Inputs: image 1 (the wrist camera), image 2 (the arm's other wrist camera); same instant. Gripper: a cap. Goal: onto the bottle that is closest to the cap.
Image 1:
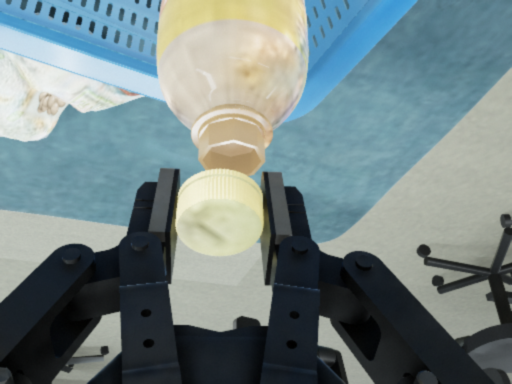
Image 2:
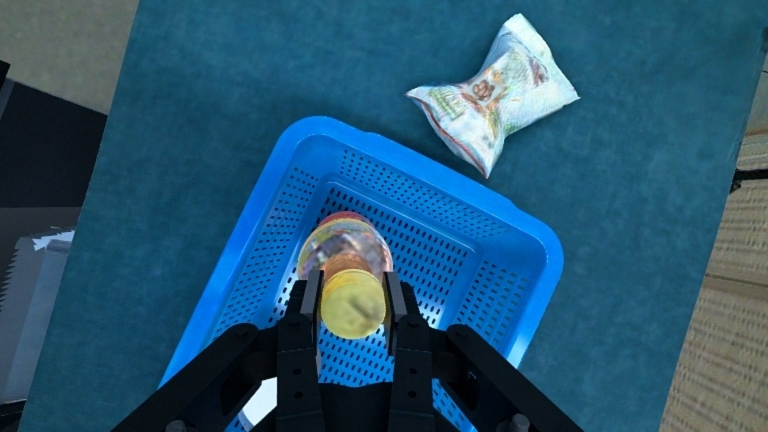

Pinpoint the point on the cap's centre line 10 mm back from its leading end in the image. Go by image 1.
[220, 221]

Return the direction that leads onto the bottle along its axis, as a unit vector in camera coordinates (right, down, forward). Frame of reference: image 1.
[-0.03, -0.84, 0.55]

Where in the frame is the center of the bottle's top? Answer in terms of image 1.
[231, 160]

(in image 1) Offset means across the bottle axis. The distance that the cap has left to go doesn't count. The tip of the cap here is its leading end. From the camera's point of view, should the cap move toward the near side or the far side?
Toward the far side.

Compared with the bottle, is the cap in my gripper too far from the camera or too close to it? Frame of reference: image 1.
It's too close to the camera.

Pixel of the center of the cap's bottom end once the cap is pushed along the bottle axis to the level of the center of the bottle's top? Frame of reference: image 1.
[220, 157]

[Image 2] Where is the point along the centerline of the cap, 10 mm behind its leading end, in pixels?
[353, 307]

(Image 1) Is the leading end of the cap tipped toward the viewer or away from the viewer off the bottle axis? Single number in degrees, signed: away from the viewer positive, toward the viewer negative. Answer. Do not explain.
13.6

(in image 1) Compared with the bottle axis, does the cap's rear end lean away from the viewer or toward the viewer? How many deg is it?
13.6° toward

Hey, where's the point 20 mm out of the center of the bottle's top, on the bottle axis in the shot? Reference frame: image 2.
[344, 294]

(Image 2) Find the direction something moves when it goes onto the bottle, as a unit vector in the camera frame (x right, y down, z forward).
[-0.08, -0.03, 1.00]

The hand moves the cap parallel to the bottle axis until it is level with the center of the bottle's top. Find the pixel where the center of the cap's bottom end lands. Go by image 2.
[353, 288]

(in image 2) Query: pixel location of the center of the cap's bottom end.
[353, 297]

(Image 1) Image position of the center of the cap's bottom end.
[220, 200]

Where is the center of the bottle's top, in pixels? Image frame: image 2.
[345, 285]

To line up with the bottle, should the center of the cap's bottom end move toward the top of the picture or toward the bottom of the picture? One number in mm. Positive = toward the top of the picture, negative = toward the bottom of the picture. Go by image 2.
1.7

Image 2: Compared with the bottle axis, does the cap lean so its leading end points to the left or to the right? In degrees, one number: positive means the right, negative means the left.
0.1

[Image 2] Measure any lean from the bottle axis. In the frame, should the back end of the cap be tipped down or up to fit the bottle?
up

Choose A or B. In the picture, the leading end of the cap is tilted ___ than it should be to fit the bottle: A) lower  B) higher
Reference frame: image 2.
B
